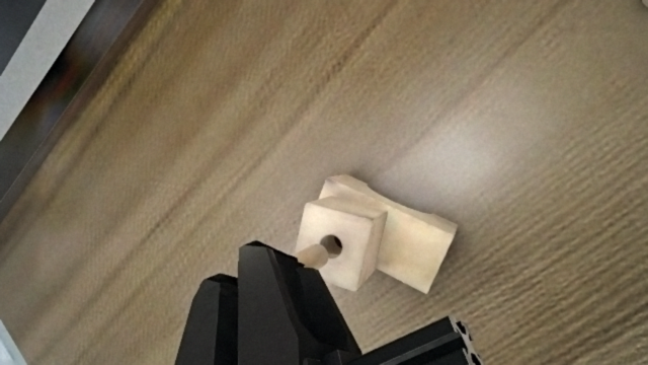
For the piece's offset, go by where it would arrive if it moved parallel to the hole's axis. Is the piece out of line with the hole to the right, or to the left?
left

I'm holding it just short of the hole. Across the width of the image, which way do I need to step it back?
To the right.

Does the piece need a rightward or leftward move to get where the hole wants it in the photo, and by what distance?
Rightward, 2.3 mm

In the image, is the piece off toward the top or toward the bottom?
Bottom

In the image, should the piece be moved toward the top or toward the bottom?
Top

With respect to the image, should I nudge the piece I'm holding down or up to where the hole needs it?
up
